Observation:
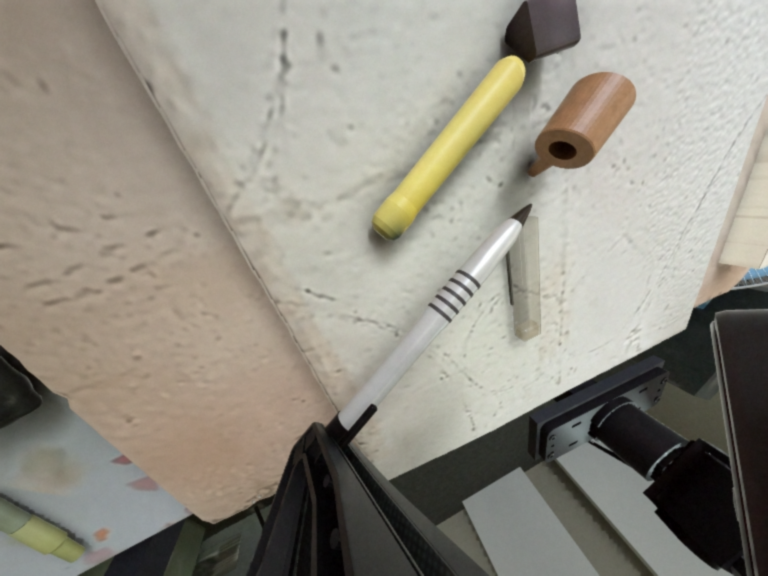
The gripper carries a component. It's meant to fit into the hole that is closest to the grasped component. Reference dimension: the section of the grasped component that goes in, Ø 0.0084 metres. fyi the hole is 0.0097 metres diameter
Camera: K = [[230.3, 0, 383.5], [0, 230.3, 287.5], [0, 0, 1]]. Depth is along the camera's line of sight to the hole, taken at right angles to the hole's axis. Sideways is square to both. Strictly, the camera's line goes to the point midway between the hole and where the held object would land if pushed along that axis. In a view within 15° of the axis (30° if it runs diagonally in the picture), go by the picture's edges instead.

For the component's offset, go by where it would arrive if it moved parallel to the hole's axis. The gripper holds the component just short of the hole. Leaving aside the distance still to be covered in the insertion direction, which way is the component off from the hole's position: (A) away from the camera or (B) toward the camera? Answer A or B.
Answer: B

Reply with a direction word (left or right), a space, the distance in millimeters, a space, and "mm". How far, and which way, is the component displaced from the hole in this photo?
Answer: right 2.2 mm

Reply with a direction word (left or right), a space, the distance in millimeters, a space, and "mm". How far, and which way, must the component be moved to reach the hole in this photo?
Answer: left 2.2 mm

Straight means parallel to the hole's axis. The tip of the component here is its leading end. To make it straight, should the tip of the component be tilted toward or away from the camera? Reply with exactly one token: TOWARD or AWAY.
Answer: TOWARD

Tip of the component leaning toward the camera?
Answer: No
